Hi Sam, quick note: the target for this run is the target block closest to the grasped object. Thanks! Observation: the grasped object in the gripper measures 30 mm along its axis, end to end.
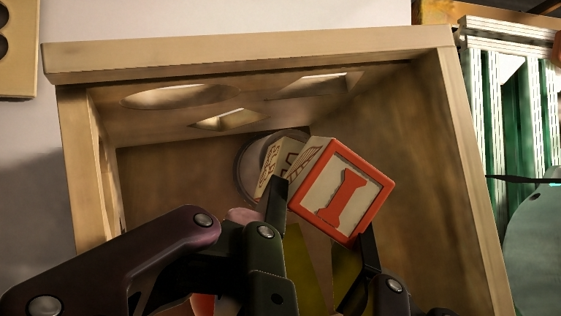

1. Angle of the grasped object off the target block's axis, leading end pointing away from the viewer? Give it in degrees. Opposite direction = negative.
9
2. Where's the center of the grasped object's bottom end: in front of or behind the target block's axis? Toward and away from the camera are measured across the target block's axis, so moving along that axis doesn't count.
In front
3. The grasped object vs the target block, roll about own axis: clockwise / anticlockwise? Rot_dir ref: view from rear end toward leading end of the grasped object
Clockwise
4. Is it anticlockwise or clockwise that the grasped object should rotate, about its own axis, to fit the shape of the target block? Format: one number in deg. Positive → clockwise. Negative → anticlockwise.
-16
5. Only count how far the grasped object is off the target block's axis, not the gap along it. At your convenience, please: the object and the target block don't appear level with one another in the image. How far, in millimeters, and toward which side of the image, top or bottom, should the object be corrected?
Toward the top, 5.3 mm
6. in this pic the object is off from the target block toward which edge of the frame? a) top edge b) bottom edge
b
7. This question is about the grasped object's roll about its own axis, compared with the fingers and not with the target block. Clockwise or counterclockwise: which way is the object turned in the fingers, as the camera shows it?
clockwise
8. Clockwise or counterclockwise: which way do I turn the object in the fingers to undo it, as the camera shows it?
counterclockwise
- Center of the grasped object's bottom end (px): (319, 183)
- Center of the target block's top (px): (305, 175)
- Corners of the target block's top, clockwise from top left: (284, 134), (342, 155), (326, 216), (266, 196)
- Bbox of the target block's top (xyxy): [266, 134, 342, 216]
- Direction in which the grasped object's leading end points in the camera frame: [-0.18, -0.08, 0.98]
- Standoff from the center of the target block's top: 17.9 mm
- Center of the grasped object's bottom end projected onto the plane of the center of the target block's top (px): (305, 187)
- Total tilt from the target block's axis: 14 degrees
